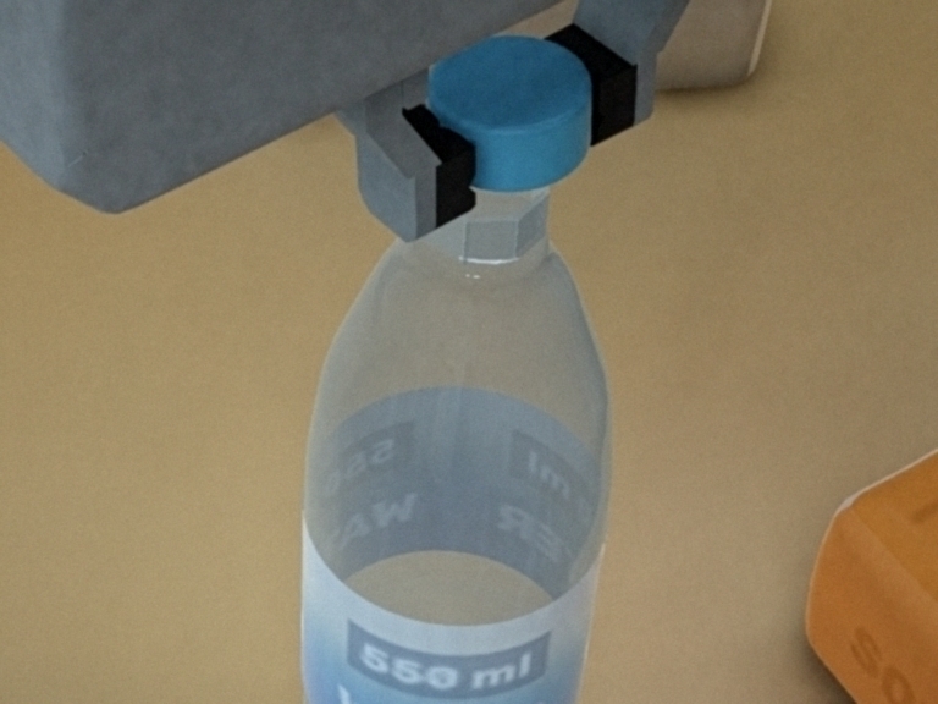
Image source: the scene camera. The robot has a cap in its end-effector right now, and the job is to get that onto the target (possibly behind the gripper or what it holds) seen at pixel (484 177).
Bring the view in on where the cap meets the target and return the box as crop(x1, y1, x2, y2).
crop(390, 0, 720, 330)
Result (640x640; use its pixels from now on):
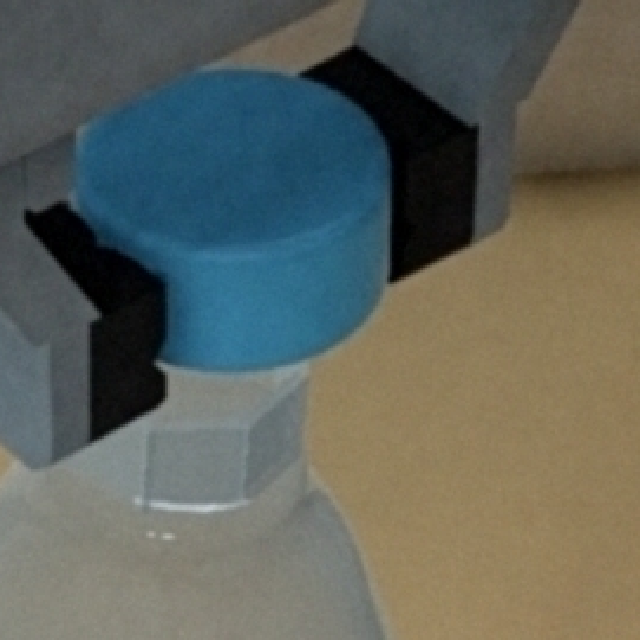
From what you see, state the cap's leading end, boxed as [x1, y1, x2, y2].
[75, 186, 389, 378]
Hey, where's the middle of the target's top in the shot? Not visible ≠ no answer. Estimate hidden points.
[183, 344]
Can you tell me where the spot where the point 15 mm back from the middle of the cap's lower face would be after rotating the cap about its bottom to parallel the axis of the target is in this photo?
[242, 163]
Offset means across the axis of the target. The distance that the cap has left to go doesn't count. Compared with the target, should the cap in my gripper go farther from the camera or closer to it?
It should go closer to the camera.
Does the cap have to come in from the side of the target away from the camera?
Yes
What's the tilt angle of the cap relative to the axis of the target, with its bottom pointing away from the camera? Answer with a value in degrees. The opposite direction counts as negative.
-4
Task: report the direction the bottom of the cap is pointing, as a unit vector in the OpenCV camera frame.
[0.02, 0.73, 0.68]
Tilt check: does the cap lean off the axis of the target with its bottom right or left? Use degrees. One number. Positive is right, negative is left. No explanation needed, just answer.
5
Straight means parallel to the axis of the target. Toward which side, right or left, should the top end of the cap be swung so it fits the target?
right
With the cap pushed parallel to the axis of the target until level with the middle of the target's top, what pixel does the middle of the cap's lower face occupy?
[229, 304]
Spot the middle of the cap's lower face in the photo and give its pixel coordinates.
[232, 279]
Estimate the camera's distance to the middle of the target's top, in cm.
43.5 cm
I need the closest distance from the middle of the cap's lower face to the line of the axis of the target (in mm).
7.7 mm
